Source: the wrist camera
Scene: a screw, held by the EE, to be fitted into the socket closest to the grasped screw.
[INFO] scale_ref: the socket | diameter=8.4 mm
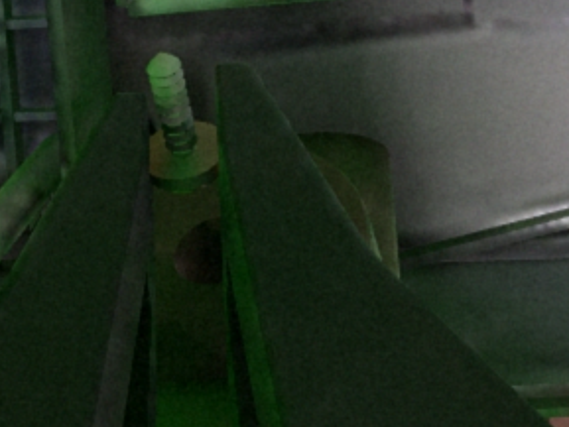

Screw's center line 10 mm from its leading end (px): (167, 80)
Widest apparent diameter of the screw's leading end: 86 px
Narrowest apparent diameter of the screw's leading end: 56 px

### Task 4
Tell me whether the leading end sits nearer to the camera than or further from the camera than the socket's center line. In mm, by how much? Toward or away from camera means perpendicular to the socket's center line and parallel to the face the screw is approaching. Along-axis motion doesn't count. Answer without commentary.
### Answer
4.0 mm nearer

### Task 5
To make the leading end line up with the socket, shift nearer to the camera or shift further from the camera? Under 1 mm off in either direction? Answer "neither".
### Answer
Further
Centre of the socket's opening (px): (215, 249)

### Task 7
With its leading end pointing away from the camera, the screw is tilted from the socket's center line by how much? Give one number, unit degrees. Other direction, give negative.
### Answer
-1
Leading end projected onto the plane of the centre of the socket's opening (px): (227, 278)
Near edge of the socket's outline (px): (226, 280)

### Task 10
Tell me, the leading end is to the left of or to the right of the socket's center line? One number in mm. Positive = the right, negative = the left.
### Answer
0.1
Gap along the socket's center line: 13.1 mm
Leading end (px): (188, 172)
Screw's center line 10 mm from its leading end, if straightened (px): (157, 85)
